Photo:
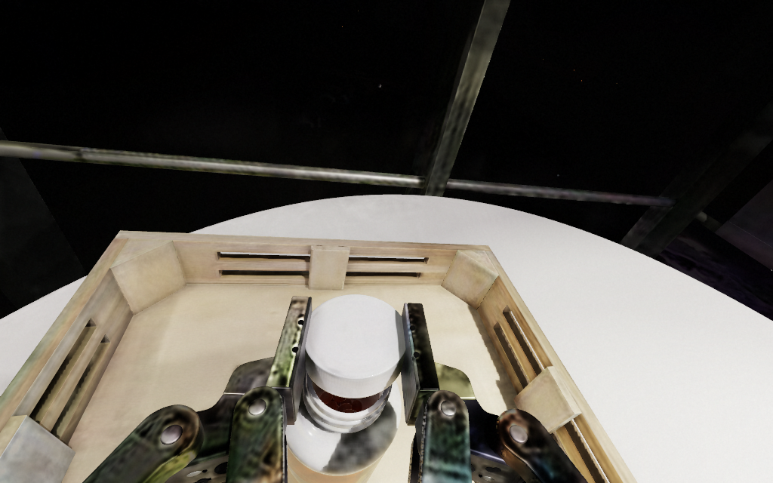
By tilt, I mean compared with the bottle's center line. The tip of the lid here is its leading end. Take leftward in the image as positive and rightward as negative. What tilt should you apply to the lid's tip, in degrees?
6°

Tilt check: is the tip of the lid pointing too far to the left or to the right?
right

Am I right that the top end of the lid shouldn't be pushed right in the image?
No

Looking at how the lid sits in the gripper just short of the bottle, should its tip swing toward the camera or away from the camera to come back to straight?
Its tip should swing 6° away from the camera.

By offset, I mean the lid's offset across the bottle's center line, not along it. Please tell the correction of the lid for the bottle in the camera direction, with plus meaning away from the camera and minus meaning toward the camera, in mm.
-3.6 mm

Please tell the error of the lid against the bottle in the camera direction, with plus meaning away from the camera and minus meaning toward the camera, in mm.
+3.6 mm

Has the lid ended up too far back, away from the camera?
Yes
